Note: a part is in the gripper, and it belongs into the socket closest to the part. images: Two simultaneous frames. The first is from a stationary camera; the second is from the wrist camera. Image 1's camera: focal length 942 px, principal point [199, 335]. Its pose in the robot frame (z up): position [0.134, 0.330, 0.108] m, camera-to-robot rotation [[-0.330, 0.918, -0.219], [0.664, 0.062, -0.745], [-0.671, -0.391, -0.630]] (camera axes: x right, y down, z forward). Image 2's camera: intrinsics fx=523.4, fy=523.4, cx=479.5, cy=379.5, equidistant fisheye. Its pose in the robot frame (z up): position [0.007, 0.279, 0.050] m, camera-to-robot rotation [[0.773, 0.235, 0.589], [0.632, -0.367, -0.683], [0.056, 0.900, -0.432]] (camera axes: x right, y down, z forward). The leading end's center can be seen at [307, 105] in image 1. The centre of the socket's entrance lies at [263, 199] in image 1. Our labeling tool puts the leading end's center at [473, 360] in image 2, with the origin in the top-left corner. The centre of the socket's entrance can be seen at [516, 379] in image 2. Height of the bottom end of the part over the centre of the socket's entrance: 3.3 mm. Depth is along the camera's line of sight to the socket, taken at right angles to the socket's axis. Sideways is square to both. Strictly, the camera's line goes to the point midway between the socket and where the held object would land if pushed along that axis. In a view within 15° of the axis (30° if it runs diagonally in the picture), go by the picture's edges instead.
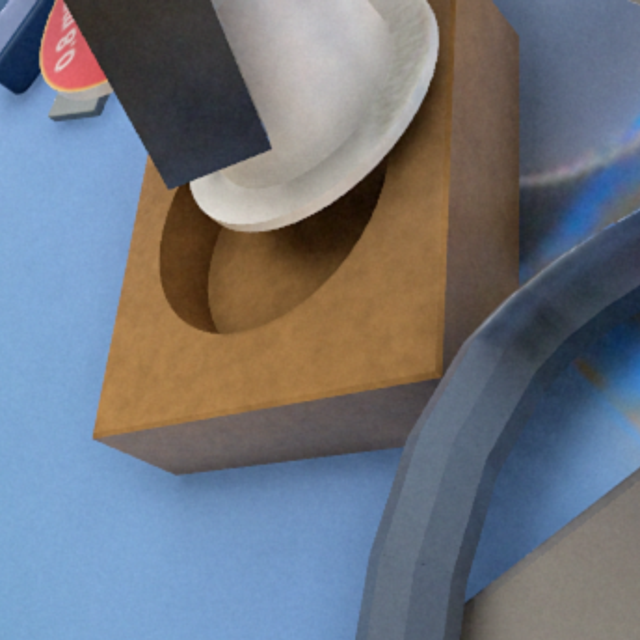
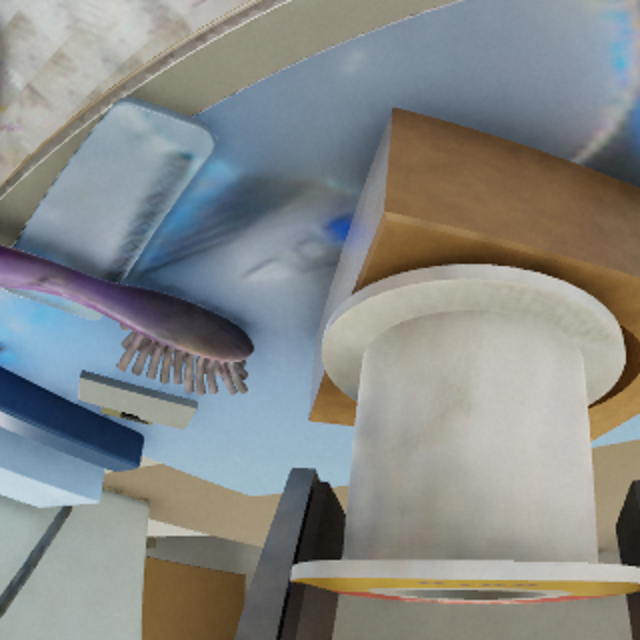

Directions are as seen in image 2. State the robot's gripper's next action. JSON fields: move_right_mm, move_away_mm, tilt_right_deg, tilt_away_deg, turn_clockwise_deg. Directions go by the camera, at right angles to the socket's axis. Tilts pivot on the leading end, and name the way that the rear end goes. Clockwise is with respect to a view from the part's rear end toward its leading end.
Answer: {"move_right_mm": 7.4, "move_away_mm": 15.4, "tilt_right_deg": 4, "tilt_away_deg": 2, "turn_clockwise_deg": 0}
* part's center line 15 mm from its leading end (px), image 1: [252, 49]
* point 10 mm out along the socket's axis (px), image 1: [226, 171]
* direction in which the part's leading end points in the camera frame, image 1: [0.66, 0.45, 0.60]
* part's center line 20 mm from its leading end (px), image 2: [471, 476]
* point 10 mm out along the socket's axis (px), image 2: [520, 427]
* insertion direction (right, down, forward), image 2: [-0.06, -0.90, 0.43]
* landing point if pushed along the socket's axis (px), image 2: [472, 343]
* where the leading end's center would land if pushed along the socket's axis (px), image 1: [318, 116]
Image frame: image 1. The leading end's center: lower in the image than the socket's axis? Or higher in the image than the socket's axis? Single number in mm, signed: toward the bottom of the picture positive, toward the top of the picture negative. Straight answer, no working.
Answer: -16.9
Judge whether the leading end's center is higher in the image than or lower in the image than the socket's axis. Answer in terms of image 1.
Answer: higher
